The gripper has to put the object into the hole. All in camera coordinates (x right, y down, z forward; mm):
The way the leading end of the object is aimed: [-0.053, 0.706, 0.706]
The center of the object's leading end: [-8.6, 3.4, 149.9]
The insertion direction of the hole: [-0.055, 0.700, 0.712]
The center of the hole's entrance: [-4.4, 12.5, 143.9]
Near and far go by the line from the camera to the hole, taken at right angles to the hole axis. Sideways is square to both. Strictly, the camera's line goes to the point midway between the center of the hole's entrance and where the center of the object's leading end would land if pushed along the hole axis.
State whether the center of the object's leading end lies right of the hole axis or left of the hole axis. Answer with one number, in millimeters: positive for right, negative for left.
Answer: -4.3
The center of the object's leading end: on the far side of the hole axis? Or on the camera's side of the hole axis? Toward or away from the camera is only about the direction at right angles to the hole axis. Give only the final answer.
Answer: Far side
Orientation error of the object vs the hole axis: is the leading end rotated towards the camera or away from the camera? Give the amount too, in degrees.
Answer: 0 degrees
